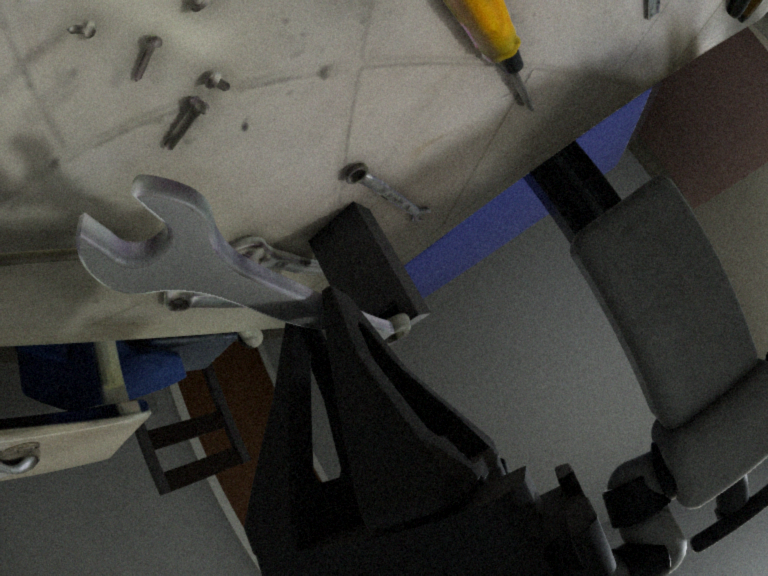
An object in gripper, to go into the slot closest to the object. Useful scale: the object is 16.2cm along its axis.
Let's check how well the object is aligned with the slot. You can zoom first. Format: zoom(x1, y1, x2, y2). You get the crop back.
zoom(330, 280, 480, 430)
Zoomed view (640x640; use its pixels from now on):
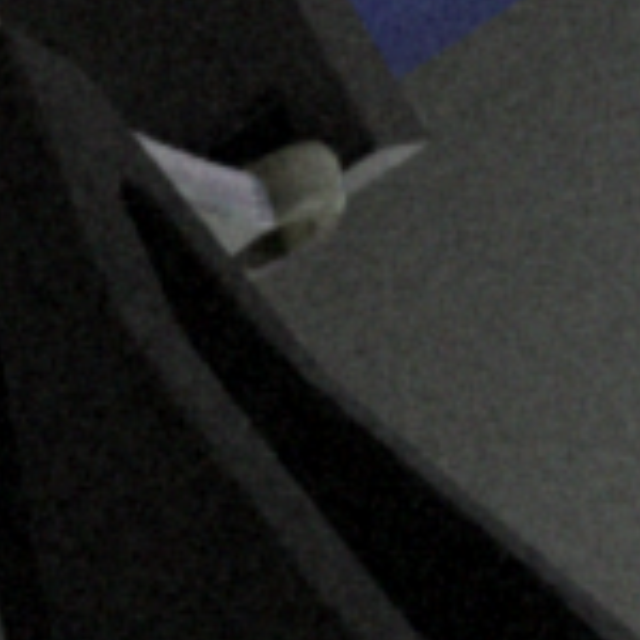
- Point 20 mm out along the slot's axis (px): (150, 165)
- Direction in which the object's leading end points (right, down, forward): [0.40, 0.27, 0.88]
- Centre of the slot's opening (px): (220, 158)

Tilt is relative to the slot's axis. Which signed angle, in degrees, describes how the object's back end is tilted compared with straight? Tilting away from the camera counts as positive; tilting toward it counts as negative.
-5°

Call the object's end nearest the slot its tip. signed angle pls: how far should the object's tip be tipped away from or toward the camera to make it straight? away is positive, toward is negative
-5°

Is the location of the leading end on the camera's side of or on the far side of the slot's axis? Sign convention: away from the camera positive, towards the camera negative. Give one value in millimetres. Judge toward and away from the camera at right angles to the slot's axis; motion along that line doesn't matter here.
-12

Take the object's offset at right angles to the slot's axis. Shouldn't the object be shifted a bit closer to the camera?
No

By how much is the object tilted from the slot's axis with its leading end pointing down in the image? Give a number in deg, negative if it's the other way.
+13

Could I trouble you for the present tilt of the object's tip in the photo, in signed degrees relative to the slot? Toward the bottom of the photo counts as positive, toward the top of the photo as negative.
+13°

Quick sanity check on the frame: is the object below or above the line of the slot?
Below

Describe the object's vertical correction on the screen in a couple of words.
Move it up
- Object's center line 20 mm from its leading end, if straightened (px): (223, 248)
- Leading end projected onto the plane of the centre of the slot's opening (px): (311, 227)
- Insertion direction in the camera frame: [0.45, 0.03, 0.89]
